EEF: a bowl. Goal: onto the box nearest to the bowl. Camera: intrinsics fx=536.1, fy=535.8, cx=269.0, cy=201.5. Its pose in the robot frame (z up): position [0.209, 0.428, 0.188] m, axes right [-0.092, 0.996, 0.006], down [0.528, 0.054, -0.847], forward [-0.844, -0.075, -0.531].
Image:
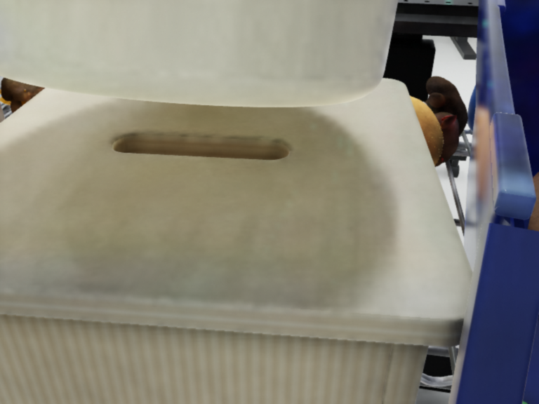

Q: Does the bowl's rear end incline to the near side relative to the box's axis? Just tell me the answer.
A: no

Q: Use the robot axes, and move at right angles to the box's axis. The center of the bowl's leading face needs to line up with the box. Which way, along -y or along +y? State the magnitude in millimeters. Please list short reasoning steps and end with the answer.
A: Move right ≈ 3.1 mm, along [-0.24, 0.97, 0.00]
Move to the far side ≈ -1.4 mm, along [-0.97, -0.24, 0.00]
y: 3.1 × 0.97 + -1.4 × -0.24 = 3.3 mm
So: 3.3 mm +y

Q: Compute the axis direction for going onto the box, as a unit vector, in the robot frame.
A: [0.00, 0.00, -1.00]

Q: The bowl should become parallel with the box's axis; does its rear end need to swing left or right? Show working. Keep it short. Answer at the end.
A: Leading end at (186, 79)
20 mm back along its center line: (189, 12)
If it were straight, that would be at (181, 13)
The difference has a component of 7.7 px right
At about 3.4 px/mm, that's 7.7 / 3.4 = 2.3 mm
Its rear end leans asin(2.3 / 20) = 7° that way, so its leading end points left
So: left

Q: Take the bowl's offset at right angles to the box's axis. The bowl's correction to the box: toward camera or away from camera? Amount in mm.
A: Toward camera, 1.4 mm.

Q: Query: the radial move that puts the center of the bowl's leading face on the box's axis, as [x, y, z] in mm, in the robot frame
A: [0.6, 3.3, 0.0]

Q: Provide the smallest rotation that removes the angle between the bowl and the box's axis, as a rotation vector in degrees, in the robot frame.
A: [3, 14, 0]

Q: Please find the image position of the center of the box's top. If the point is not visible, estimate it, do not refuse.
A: (200, 144)

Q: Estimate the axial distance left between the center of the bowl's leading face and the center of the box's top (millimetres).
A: 21.9

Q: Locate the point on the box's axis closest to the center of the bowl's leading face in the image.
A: (196, 80)

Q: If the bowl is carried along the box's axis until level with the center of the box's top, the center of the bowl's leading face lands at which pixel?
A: (191, 143)
